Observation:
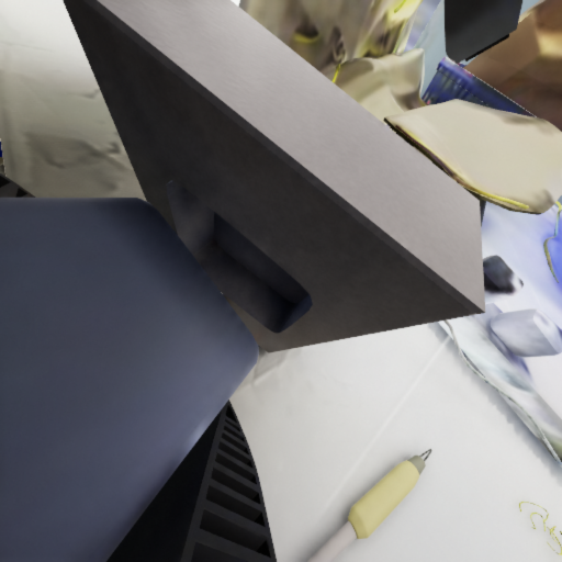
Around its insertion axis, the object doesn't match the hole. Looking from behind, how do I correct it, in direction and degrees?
Counter-clockwise by 8°
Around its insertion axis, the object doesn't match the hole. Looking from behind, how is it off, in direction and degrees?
Clockwise by 8°
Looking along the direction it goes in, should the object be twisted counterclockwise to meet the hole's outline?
Yes.
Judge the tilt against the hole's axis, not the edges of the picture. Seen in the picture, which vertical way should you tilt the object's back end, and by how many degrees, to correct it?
Down, 13°
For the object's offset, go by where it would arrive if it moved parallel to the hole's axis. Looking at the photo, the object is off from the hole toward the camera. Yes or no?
No
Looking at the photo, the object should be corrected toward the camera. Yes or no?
Yes
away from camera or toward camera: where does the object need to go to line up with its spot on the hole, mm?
toward camera, 4.0 mm
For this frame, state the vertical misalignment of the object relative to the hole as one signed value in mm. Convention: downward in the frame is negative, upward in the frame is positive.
+4.4 mm
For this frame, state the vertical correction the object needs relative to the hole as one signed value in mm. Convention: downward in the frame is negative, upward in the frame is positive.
-4.4 mm
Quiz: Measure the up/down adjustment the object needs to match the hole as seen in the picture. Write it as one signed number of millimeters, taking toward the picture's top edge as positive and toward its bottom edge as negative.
-4.4 mm
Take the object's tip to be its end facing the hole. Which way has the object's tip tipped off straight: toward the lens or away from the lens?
Away from the lens, by 20°.
